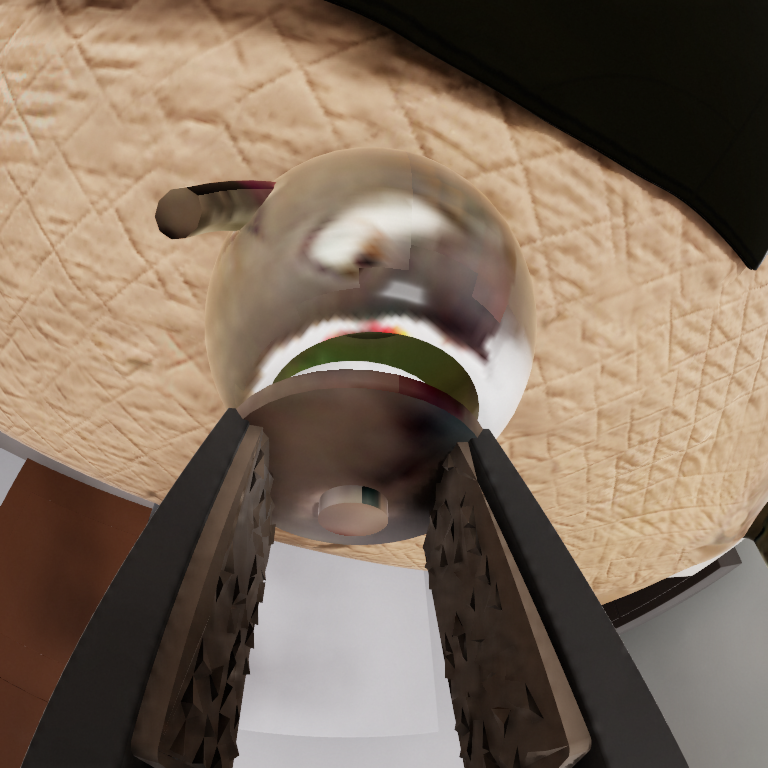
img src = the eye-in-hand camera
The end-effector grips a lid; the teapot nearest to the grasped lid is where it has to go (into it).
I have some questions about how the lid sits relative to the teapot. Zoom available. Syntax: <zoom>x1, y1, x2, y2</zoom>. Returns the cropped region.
<zoom>150, 200, 560, 610</zoom>
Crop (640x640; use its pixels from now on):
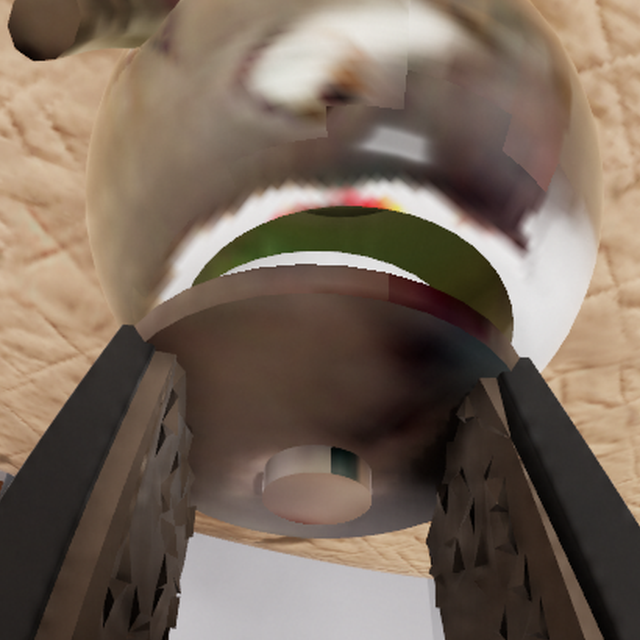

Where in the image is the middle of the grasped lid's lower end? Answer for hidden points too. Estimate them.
(321, 370)

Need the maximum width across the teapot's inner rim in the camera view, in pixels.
332 px

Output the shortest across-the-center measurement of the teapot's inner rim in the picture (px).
241 px

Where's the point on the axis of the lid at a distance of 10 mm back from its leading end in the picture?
(318, 440)

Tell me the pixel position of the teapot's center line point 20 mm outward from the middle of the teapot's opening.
(352, 497)

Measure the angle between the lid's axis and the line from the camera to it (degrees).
49 degrees

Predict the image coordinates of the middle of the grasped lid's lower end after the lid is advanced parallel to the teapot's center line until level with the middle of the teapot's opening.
(321, 360)

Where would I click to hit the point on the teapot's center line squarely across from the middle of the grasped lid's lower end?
(348, 359)

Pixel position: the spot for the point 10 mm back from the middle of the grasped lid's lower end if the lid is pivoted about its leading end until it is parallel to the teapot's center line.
(319, 439)

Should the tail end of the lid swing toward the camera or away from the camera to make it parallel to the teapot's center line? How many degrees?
Toward, 1 degree

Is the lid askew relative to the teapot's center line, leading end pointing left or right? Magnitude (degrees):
Right, 1 degree

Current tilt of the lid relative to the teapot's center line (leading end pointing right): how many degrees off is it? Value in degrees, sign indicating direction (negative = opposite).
+1

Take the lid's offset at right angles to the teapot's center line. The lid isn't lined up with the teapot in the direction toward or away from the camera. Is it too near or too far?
Too far

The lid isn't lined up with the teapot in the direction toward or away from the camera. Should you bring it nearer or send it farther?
Nearer
